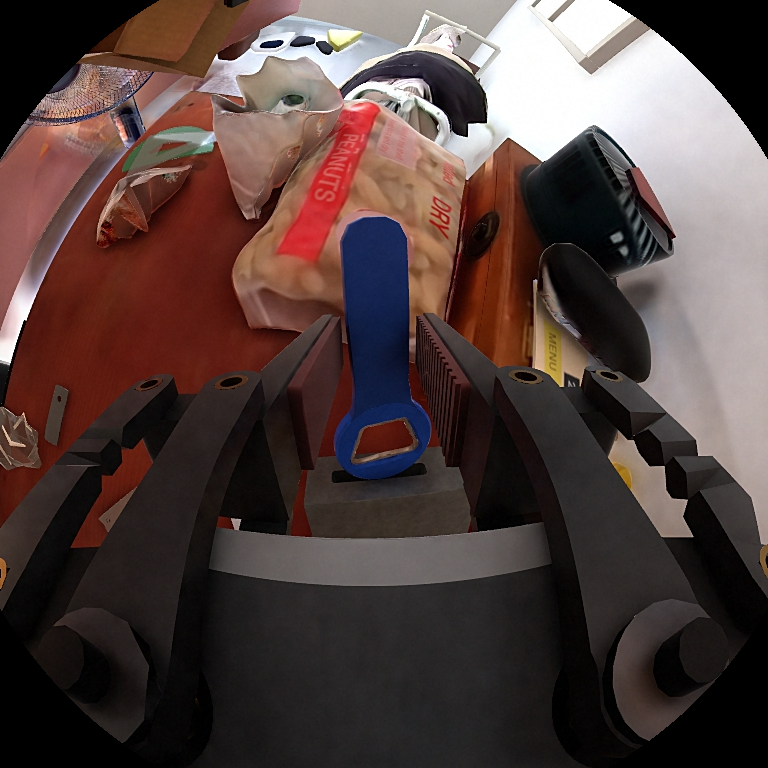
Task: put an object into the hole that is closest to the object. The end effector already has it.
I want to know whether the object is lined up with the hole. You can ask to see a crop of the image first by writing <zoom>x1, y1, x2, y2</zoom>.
<zoom>120, 180, 580, 640</zoom>
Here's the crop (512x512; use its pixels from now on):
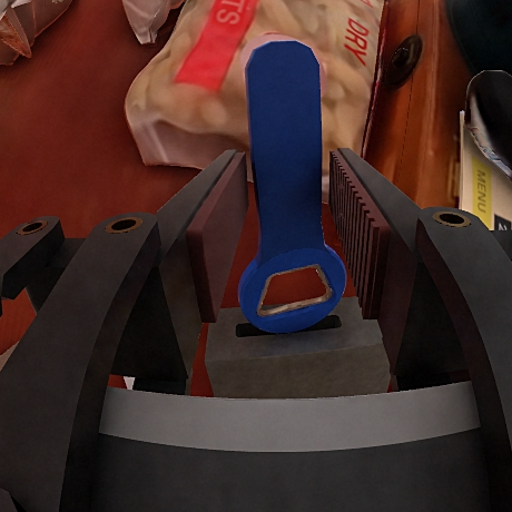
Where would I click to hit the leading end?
x=295, y=327
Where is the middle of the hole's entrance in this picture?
x=288, y=326
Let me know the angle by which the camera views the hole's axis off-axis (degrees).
49.0
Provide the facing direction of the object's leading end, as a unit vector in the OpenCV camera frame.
[0.04, 0.86, 0.50]
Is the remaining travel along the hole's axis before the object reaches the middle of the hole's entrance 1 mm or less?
yes
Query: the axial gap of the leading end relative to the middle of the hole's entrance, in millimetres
0.8
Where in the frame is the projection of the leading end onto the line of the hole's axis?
x=288, y=325
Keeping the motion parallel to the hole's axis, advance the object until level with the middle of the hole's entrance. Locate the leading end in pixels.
x=295, y=328
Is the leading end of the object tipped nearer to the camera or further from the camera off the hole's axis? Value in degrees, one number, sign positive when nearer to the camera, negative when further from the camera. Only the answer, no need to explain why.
-5.8
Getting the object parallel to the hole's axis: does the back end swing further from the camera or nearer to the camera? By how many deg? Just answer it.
5.8° further
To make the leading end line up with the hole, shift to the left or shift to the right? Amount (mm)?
3.5 mm left
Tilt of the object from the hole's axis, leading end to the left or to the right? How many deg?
1.0° right
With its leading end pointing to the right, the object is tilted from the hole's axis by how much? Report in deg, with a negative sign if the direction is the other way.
1.0
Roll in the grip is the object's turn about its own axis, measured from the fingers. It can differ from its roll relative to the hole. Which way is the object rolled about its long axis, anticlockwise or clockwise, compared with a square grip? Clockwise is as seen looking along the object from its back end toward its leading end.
anticlockwise
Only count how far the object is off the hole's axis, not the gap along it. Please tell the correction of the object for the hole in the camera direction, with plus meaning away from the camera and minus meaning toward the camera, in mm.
+2.0 mm
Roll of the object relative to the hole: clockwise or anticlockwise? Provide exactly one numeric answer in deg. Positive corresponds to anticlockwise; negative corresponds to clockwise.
11.0
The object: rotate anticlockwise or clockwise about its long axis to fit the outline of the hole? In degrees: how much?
11.0° clockwise
